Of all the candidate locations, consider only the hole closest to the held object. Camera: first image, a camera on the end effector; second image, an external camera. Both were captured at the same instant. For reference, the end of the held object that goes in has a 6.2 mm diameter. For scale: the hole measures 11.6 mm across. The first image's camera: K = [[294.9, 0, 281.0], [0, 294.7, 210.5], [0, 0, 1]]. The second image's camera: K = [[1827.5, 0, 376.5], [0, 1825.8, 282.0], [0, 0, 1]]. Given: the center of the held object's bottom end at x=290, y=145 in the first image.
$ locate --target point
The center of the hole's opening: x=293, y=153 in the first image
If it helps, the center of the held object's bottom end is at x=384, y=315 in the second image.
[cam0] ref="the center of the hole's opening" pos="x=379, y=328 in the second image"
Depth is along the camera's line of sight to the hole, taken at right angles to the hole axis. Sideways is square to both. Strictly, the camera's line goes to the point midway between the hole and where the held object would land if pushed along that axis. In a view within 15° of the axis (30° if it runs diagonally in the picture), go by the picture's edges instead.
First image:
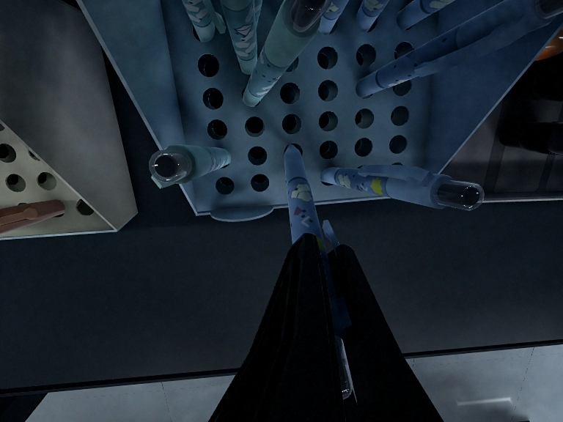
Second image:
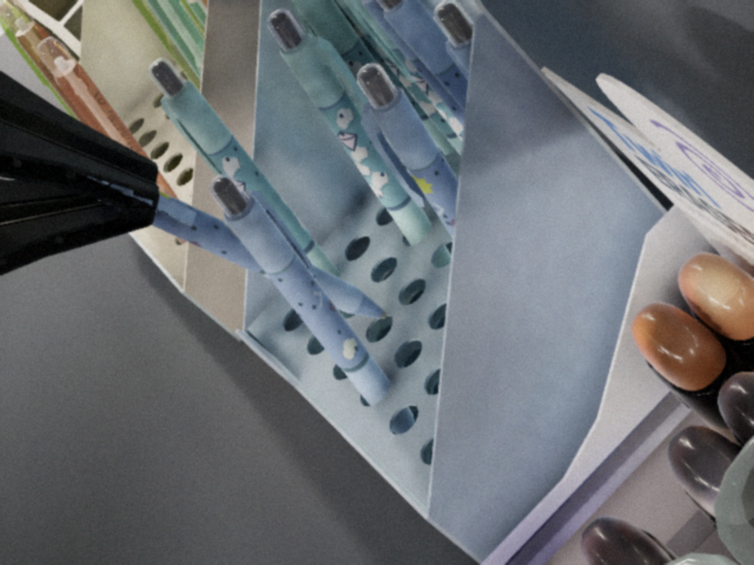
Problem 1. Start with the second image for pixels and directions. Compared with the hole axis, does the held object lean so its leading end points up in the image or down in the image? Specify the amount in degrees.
up, 14°
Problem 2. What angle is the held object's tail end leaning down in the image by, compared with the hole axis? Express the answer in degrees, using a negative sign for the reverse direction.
14
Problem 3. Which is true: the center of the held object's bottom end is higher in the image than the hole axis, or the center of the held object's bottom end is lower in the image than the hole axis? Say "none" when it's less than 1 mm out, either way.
higher
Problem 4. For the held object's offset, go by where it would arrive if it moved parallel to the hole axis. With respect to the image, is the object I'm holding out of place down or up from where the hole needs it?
up
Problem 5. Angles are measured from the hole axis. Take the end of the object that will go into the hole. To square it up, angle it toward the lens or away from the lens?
Away from the lens
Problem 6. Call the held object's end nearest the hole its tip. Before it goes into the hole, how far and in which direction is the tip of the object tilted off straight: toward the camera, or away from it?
2° toward the camera
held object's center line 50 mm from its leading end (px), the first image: x=298, y=186
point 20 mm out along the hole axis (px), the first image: x=296, y=158
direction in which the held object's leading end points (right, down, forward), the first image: [-0.04, -0.56, 0.83]
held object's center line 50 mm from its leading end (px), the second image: x=267, y=260
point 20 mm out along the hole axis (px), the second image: x=342, y=295
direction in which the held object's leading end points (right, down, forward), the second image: [0.78, 0.37, 0.51]
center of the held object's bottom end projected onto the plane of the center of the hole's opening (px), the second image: x=386, y=317
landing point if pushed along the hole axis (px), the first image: x=290, y=145
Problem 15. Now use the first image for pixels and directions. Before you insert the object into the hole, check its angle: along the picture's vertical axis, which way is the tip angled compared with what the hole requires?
Up
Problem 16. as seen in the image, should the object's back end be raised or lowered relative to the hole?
it should be raised.
